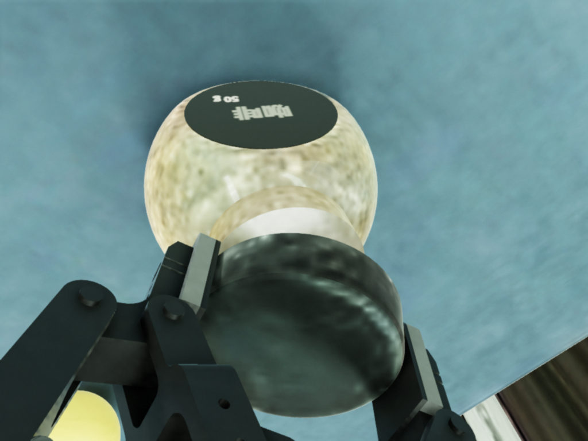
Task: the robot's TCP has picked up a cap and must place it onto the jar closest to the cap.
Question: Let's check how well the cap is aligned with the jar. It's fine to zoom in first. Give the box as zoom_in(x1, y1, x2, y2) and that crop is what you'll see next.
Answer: zoom_in(210, 161, 490, 441)
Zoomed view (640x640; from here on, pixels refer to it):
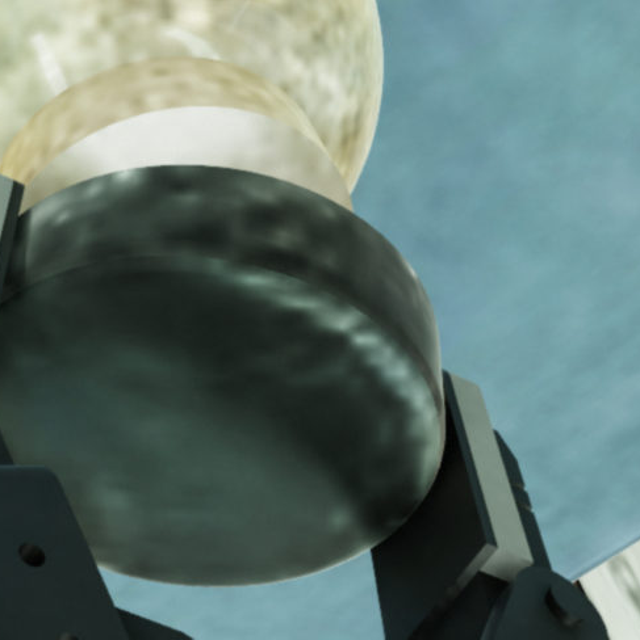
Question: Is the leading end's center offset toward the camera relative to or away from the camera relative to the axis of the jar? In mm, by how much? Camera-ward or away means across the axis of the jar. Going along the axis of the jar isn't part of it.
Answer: 0.7 mm away
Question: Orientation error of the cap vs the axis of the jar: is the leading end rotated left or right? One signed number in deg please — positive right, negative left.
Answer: 17
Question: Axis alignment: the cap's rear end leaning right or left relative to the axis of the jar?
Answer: Left
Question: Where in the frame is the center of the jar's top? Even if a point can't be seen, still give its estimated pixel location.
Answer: [177, 259]
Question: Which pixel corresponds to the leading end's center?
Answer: [199, 348]
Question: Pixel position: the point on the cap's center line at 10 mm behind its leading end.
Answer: [193, 403]
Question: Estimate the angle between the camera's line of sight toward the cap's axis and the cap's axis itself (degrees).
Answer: 46
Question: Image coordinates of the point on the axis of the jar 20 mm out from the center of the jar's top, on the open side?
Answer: [206, 353]
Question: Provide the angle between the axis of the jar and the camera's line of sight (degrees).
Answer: 42
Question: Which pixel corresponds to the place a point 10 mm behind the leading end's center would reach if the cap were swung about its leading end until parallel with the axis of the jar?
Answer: [215, 400]
